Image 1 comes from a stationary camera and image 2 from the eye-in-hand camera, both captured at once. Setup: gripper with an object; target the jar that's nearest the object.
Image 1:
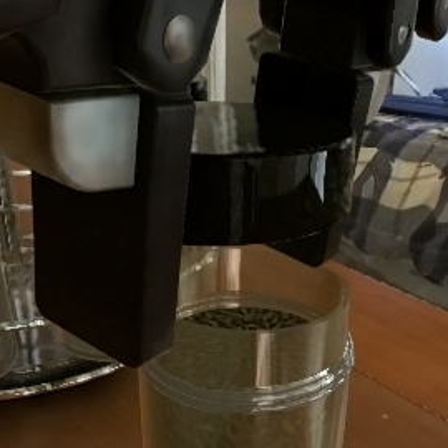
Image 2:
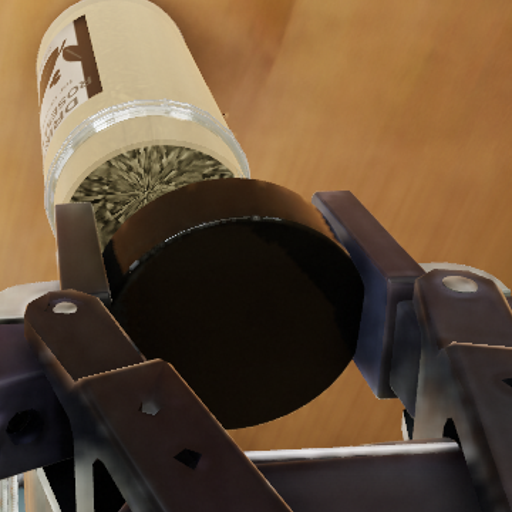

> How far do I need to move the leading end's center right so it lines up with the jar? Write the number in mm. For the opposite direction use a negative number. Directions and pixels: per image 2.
-7.5

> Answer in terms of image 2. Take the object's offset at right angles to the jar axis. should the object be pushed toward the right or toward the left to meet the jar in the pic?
toward the left

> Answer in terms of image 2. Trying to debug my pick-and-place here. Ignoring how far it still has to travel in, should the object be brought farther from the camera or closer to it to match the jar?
Closer

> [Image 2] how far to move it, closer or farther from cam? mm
closer, 3.1 mm

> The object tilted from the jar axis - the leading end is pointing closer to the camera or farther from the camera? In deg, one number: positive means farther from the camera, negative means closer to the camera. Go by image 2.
-1

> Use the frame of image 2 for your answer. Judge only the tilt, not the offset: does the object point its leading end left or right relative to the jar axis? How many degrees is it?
1° left
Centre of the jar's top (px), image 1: (248, 284)
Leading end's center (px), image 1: (218, 199)
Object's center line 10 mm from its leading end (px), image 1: (217, 138)
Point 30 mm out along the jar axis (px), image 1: (252, 122)
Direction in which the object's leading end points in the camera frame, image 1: [-0.05, 0.89, 0.46]
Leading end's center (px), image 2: (217, 286)
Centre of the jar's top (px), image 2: (157, 229)
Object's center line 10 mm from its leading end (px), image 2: (231, 322)
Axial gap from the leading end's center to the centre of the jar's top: 18.2 mm
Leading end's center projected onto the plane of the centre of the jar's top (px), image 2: (197, 231)
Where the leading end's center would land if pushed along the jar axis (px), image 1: (218, 296)
